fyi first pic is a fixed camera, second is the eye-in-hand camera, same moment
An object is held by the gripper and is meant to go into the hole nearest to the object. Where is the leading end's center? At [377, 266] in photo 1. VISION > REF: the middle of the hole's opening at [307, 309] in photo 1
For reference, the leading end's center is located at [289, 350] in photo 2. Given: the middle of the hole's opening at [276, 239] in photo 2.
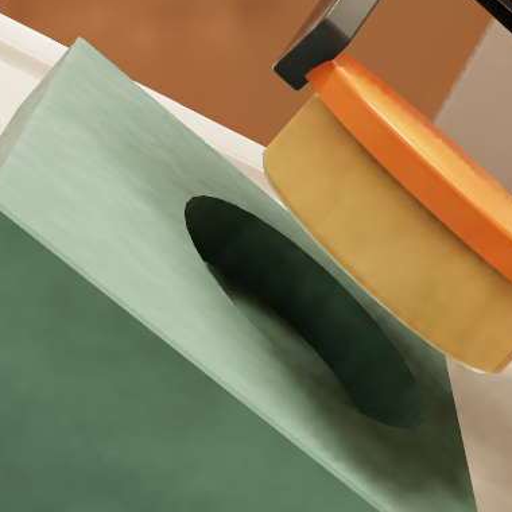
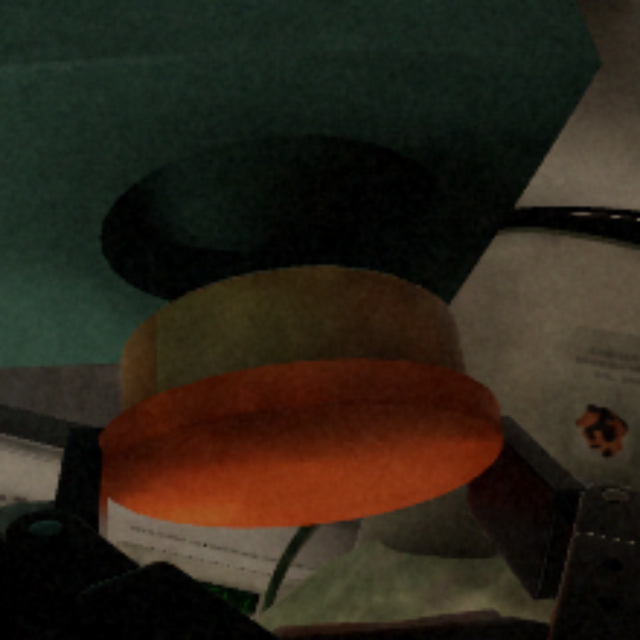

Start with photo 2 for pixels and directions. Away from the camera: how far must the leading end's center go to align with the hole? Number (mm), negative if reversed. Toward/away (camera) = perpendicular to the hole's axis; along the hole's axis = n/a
-10
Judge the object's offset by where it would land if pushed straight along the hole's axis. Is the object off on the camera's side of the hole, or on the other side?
the other side
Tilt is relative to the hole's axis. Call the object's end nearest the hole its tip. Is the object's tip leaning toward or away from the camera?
It's leaning away from the camera.
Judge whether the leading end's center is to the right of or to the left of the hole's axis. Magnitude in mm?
0 mm
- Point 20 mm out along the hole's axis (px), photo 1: [368, 245]
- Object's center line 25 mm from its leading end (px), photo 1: [458, 179]
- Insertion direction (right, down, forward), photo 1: [-0.67, 0.69, 0.27]
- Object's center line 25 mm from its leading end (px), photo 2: [301, 467]
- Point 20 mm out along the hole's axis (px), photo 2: [286, 330]
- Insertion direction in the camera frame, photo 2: [-0.02, -0.93, 0.36]
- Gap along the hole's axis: 20 mm
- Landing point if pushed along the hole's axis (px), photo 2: [280, 261]
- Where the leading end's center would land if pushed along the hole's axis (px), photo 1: [314, 331]
